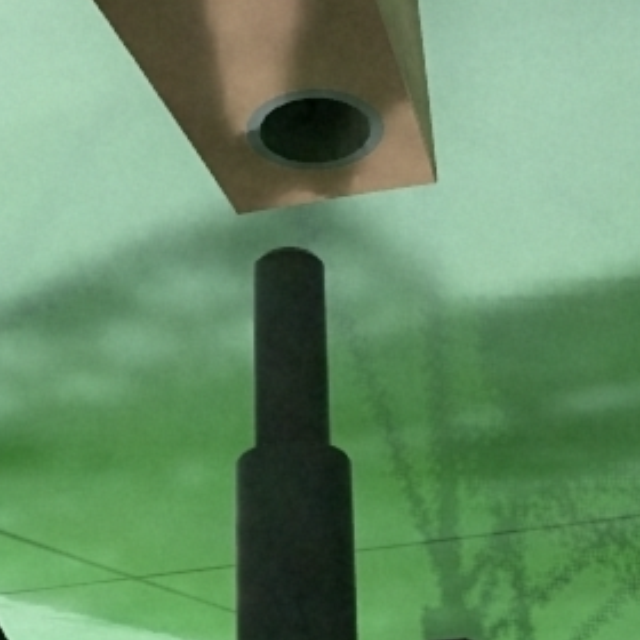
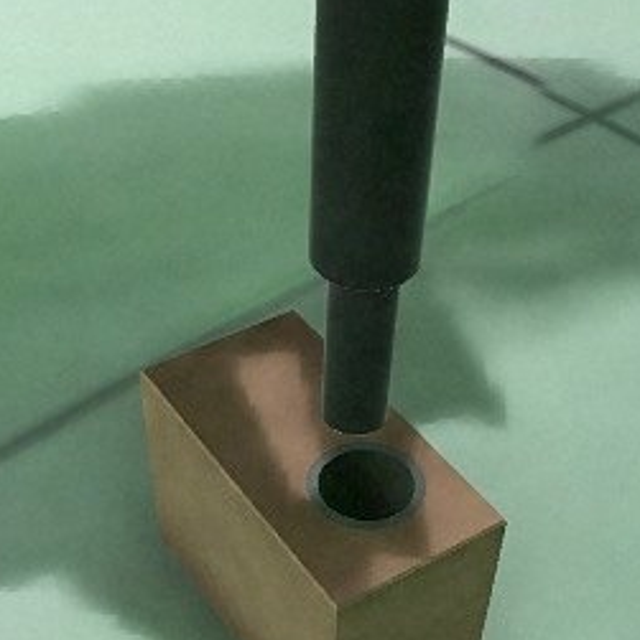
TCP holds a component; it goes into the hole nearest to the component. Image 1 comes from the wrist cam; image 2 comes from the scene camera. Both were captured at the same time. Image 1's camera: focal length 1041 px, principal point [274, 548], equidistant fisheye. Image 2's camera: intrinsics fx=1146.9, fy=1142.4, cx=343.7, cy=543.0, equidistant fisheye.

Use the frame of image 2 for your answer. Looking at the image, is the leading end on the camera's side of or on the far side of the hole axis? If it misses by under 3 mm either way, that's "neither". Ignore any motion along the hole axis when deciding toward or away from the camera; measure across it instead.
Camera's side

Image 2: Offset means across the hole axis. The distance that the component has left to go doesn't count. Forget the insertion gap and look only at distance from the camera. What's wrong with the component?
Too close to the camera.
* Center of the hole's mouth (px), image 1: [314, 131]
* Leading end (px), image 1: [288, 261]
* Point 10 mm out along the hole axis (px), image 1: [317, 204]
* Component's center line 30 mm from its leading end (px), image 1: [294, 528]
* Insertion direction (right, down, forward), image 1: [-0.01, -0.97, 0.24]
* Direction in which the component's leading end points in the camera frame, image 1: [-0.02, -0.97, 0.23]
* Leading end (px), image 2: [354, 416]
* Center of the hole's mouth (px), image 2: [366, 484]
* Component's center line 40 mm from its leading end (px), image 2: [374, 113]
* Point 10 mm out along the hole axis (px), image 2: [370, 428]
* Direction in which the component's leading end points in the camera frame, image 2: [-0.04, 0.64, 0.77]
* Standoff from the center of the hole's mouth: 15.6 mm
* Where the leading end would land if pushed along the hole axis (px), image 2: [349, 505]
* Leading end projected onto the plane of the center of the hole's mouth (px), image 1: [286, 146]
